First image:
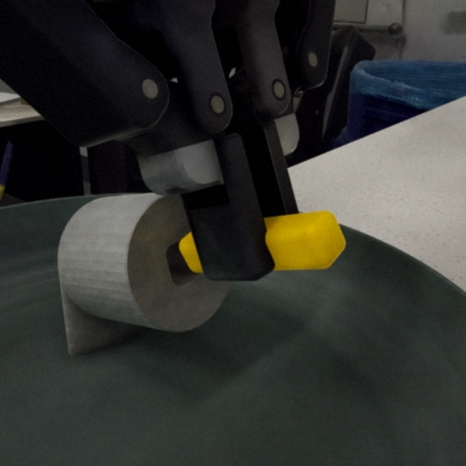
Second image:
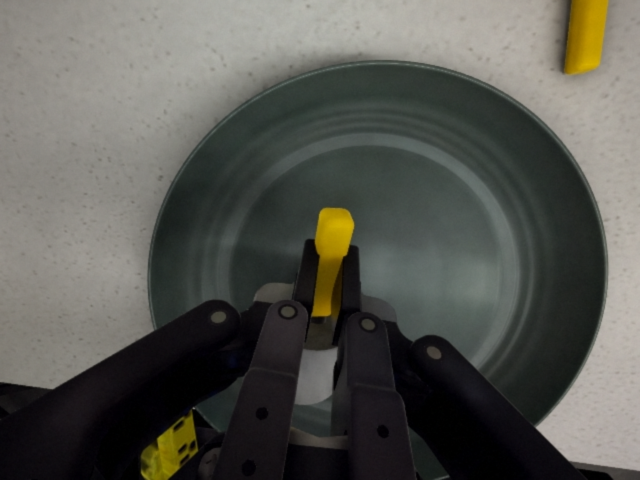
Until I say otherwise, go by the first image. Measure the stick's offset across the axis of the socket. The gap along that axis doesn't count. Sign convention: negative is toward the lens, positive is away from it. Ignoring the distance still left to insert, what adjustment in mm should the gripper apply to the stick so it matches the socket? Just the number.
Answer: 3.4
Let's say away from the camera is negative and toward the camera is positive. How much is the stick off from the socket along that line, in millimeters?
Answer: +3.4 mm
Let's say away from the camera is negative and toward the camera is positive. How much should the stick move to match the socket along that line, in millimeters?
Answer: -3.4 mm
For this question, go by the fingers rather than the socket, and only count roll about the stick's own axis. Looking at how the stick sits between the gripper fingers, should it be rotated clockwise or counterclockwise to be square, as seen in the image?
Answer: Clockwise
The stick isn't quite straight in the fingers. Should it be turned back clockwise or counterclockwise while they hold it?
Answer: It should be turned back clockwise, 14 degrees.
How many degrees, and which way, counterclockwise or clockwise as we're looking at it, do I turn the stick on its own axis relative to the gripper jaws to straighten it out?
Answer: 14 degrees clockwise
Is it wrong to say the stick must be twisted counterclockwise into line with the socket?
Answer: Yes
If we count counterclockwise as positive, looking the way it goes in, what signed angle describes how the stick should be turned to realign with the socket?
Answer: -14°
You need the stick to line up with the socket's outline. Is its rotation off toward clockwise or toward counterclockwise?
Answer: It's off toward counterclockwise.
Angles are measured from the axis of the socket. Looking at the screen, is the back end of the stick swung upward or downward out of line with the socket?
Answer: upward
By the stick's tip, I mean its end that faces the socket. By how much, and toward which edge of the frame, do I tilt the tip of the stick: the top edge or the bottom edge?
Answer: 4° toward the top edge
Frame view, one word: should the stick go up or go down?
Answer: down
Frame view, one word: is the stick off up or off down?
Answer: up
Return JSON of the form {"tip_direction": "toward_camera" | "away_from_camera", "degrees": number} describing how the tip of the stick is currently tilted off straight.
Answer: {"tip_direction": "away_from_camera", "degrees": 2}
